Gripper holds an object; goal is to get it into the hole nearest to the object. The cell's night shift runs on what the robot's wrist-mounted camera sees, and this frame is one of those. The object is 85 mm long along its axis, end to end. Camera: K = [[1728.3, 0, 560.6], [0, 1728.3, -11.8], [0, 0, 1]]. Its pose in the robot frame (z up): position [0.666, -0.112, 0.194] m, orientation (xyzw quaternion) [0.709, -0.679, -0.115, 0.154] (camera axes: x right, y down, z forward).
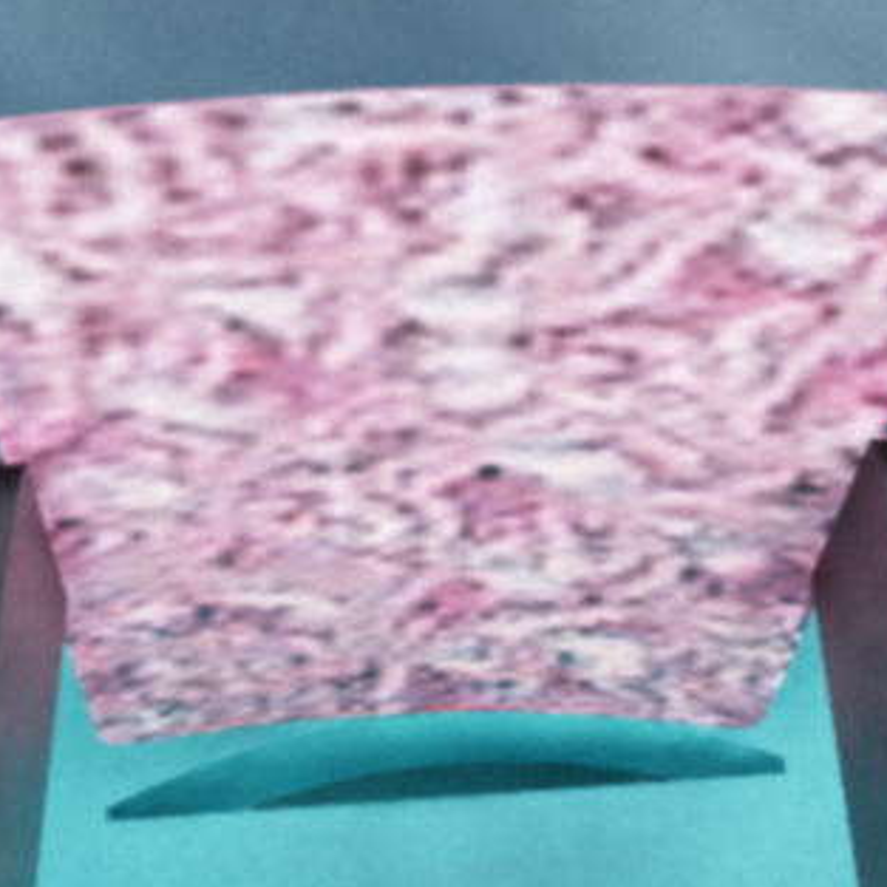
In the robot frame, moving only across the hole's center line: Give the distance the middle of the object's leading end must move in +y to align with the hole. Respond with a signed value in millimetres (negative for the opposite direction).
0.0
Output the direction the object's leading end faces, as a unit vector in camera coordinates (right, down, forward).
[-0.08, 0.67, 0.74]
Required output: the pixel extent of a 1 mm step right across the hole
11.5
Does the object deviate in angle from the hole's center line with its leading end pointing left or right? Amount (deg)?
6° left
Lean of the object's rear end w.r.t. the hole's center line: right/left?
Right
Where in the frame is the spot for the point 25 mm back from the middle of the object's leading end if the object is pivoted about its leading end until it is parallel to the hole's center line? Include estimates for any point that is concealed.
x=407, y=608
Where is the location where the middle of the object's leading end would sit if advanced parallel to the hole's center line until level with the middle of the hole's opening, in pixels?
x=445, y=759
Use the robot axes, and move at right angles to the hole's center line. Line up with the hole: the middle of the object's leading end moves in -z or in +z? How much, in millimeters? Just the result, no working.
0.4 mm -z
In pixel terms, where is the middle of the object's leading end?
x=436, y=724
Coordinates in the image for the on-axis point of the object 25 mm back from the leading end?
x=446, y=604
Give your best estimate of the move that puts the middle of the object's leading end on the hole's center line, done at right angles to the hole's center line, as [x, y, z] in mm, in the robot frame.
[0.2, 0.0, -0.4]
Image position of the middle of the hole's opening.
x=445, y=754
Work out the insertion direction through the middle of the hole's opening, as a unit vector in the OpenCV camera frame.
[0.03, 0.66, 0.75]
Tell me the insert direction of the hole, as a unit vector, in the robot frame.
[-0.89, -0.10, -0.44]
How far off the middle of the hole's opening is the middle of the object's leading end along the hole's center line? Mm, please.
9.0 mm
